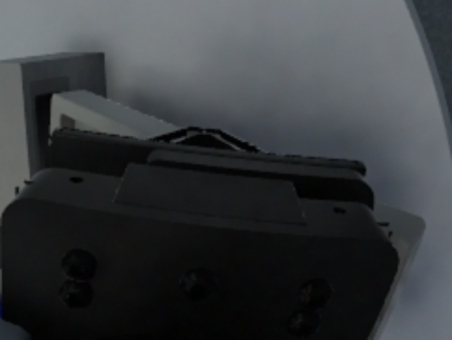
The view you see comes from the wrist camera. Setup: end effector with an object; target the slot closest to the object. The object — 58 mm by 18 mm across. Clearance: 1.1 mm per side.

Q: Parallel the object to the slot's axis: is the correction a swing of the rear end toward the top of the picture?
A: Yes
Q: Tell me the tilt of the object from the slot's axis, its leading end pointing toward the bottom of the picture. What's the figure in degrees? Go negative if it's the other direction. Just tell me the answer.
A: -12
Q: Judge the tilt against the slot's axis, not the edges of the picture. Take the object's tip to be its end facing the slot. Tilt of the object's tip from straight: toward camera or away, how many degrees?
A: Away, 3°
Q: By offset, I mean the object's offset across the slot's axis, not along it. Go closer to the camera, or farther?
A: Farther.
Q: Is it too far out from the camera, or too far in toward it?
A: Too far in toward the camera, 3 mm.
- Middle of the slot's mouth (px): [55, 152]
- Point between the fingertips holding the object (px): [188, 212]
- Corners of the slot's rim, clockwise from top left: [34, 95], [66, 89], [73, 202], [44, 213]
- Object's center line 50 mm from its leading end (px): [133, 188]
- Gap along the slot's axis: 9 mm
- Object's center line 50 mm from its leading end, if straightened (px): [145, 165]
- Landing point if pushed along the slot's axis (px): [51, 145]
